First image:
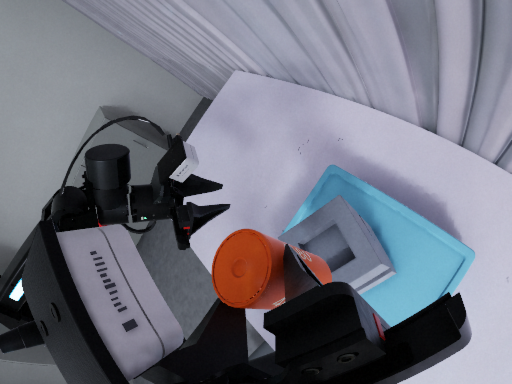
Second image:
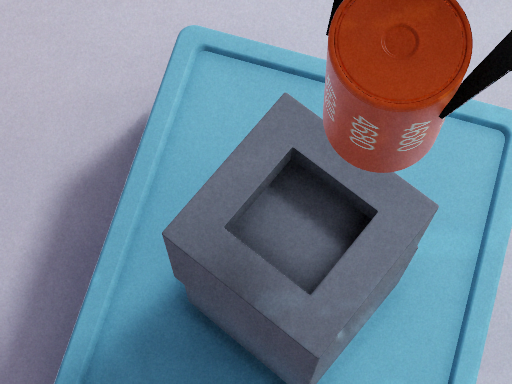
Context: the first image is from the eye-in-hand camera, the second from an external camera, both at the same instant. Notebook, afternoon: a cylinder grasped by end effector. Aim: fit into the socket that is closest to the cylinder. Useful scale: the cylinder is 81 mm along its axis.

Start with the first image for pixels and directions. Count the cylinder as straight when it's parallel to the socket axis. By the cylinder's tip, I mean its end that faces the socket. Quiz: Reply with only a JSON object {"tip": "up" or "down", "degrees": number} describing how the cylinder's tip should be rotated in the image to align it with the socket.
{"tip": "up", "degrees": 3}
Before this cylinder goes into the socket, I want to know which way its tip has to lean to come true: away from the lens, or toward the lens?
Away from the lens
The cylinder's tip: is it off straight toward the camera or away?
Toward, by 4°.
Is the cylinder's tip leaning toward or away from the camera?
It's leaning toward the camera.
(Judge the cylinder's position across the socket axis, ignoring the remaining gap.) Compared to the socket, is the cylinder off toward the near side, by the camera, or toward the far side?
Toward the near side, 15.9 mm.
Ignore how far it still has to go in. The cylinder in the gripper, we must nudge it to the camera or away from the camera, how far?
Away from the camera, 15.9 mm.
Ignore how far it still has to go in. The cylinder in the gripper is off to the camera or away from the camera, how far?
To the camera, 15.9 mm.
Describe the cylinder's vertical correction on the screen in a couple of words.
Move it up
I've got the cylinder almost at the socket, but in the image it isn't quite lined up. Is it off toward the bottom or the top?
bottom
